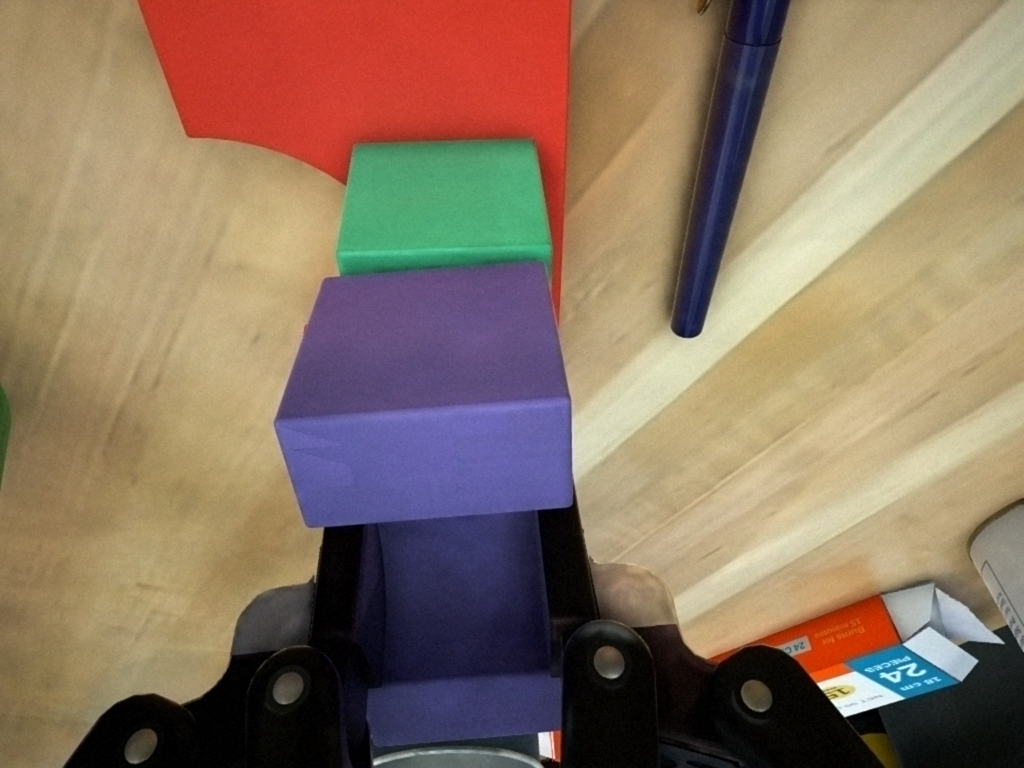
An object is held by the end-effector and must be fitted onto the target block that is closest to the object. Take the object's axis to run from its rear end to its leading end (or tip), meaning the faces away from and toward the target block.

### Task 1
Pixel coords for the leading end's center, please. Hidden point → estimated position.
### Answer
(457, 442)
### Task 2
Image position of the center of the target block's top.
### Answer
(459, 400)
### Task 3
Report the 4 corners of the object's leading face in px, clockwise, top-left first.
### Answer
(321, 275), (546, 257), (556, 564), (391, 578)
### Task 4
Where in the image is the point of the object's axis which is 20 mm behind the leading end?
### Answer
(457, 515)
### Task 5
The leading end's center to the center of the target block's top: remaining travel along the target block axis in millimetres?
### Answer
9.7 mm
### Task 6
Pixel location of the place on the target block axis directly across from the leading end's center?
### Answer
(459, 437)
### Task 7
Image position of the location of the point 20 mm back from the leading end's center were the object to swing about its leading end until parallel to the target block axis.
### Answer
(457, 530)
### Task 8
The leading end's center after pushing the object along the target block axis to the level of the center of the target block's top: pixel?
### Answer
(457, 405)
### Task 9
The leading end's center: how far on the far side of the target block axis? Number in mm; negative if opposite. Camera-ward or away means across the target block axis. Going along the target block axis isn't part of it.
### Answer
1.6
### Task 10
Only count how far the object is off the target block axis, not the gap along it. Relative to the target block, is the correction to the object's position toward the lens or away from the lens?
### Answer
Toward the lens
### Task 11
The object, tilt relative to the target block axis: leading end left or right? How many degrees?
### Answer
0°
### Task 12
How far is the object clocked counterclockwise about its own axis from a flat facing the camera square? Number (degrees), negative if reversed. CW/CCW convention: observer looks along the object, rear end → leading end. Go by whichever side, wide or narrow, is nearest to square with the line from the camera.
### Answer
6
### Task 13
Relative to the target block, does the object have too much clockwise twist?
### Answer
No.
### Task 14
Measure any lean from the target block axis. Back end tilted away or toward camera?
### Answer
toward
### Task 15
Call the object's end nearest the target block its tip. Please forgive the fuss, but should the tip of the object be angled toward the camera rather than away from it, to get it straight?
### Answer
Yes
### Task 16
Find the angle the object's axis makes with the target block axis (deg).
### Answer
12
